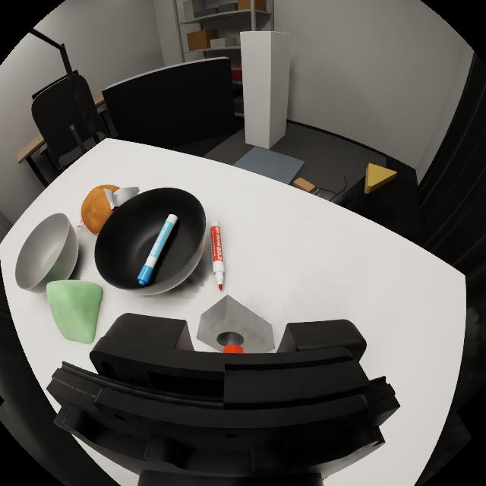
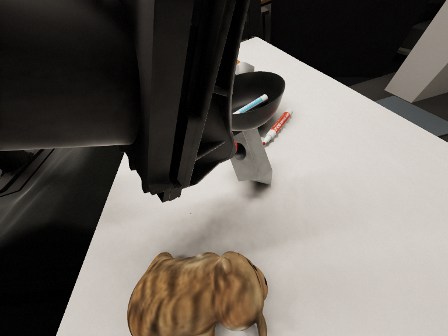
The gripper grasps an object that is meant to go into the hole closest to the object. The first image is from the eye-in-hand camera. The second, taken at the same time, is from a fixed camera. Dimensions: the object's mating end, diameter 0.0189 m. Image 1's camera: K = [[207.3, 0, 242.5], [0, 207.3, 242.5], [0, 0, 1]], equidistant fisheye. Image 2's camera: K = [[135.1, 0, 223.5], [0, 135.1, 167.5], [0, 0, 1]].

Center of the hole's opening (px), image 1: (230, 340)
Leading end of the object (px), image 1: (233, 350)
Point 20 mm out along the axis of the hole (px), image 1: (229, 358)
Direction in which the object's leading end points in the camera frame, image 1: [0.00, -0.46, 0.89]
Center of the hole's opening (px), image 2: (238, 151)
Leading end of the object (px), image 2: (232, 146)
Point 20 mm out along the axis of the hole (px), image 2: (228, 155)
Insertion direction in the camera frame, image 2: [0.73, -0.30, 0.62]
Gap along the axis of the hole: 21.9 mm
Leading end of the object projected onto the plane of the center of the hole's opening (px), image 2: (244, 142)
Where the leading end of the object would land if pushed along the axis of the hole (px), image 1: (234, 329)
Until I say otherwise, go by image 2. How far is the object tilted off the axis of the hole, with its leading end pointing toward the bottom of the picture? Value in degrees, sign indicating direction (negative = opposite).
0
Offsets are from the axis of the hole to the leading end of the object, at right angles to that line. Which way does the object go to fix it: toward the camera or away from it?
Away from the camera, 13.5 mm.
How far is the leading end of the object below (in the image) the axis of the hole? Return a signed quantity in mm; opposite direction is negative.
-9.4
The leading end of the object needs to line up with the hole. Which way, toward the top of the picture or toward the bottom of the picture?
Down
